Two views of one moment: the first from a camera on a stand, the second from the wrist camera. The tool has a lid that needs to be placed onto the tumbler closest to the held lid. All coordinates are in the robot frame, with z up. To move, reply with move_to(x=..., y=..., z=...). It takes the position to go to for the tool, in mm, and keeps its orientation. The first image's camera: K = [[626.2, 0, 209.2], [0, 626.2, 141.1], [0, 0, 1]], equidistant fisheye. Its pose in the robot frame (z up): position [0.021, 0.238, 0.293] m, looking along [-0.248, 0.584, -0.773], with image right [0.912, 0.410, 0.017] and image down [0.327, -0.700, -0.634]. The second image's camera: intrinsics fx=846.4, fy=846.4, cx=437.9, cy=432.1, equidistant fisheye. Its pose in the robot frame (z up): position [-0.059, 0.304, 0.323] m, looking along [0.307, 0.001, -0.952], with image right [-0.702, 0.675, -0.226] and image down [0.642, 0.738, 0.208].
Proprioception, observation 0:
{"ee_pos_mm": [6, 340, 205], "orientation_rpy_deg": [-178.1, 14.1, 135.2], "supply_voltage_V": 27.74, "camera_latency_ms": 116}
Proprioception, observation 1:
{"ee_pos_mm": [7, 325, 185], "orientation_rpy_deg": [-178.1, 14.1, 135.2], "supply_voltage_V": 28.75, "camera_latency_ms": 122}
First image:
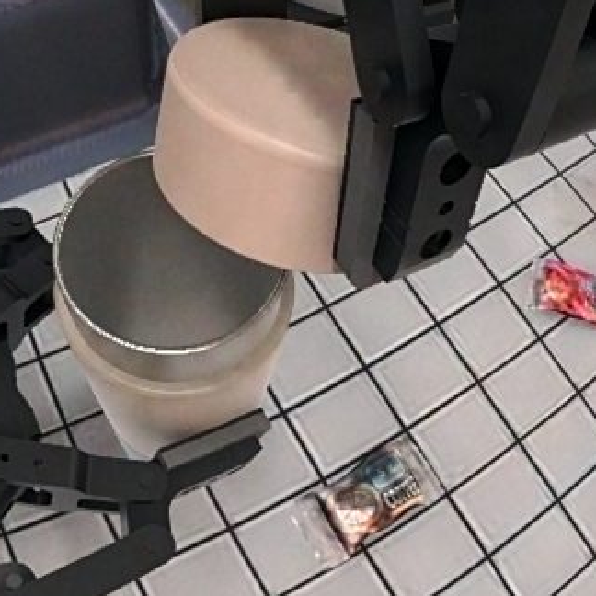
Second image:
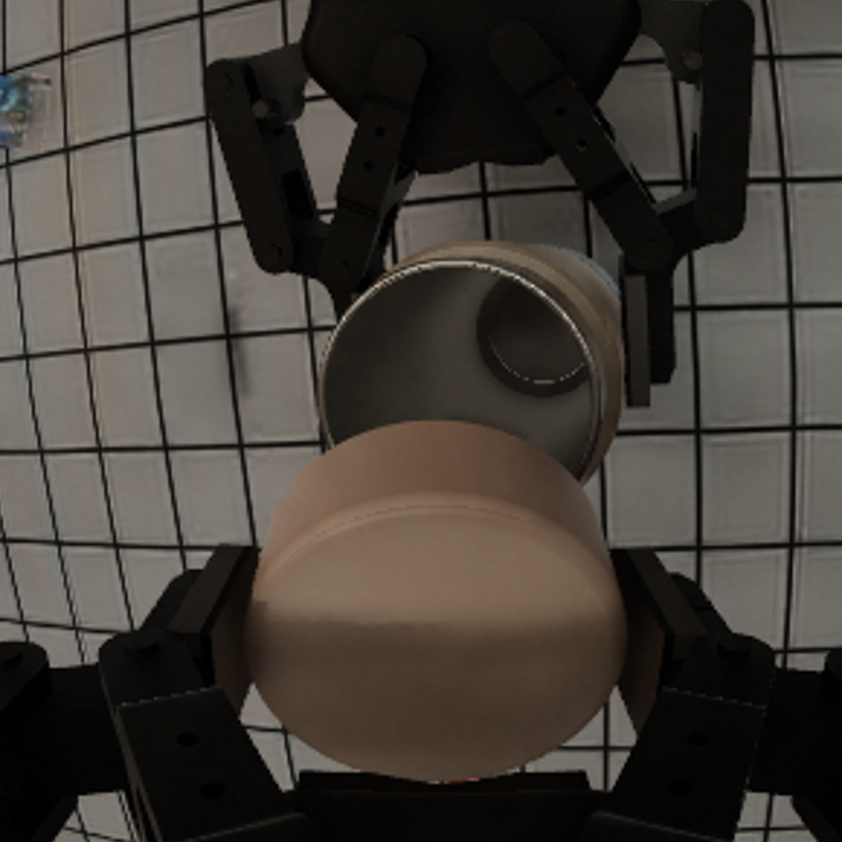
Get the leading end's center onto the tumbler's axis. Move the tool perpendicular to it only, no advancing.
move_to(x=-14, y=305, z=185)

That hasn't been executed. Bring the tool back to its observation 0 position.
move_to(x=6, y=340, z=205)
